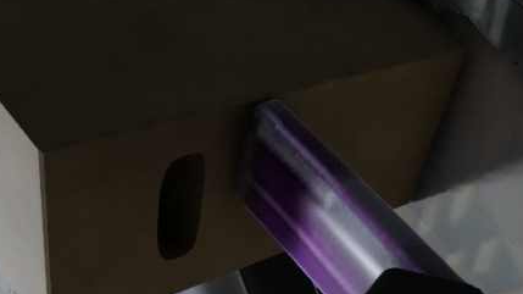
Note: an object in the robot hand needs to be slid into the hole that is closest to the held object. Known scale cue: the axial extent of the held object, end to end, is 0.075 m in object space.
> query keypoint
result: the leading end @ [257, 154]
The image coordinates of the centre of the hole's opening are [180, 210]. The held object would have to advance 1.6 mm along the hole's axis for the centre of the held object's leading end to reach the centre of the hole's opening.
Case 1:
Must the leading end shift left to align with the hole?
Yes

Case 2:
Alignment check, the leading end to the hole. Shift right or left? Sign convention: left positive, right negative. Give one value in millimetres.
17

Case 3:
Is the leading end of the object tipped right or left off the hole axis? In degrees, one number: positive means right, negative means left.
2

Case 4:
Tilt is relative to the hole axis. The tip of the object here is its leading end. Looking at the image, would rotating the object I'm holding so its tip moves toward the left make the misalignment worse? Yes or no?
No

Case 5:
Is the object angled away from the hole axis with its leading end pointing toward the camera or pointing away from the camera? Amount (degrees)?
3 deg away

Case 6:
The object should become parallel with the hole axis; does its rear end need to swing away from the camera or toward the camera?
Away
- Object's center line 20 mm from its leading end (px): [319, 223]
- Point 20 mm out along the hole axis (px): [243, 282]
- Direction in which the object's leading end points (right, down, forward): [-0.59, -0.67, 0.45]
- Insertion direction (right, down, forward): [-0.63, -0.67, 0.40]
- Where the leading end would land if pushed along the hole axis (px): [252, 149]
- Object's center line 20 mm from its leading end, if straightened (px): [325, 223]
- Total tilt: 4 deg
